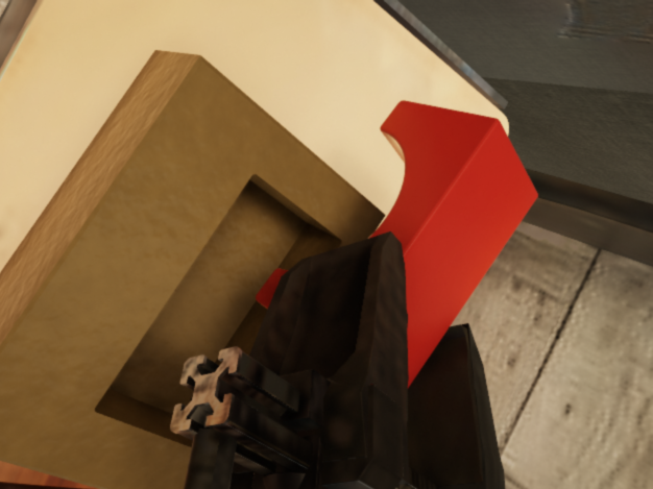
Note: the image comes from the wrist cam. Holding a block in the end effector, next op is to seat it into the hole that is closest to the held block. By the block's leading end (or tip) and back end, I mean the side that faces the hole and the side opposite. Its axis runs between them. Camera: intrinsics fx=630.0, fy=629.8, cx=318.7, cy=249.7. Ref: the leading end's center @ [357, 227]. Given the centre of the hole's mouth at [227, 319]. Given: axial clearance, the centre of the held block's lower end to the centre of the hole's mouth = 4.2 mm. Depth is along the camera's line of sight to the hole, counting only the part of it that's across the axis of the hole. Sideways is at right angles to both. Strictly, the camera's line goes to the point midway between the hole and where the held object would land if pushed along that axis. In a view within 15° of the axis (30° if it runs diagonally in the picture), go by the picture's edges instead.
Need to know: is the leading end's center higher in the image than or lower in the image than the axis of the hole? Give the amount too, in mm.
higher, 36.7 mm
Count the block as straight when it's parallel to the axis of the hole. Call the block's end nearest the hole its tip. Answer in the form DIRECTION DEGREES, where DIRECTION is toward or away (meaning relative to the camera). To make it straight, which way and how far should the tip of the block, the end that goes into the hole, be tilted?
away 7
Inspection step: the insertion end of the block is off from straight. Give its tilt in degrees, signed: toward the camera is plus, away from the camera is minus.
7°
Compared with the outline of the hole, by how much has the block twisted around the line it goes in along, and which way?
Clockwise, 5°.
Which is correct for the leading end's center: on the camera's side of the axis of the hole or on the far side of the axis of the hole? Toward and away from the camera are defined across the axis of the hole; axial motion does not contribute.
far side
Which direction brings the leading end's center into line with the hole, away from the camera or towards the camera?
towards
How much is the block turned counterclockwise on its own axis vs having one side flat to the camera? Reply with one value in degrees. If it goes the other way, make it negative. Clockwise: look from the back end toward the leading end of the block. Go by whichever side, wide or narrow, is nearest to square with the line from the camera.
-17
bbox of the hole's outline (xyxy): [92, 172, 342, 452]
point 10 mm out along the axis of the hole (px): [245, 336]
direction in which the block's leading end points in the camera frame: [-0.61, -0.32, 0.72]
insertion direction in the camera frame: [-0.53, -0.29, 0.80]
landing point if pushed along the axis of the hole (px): [348, 222]
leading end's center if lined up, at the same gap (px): [234, 326]
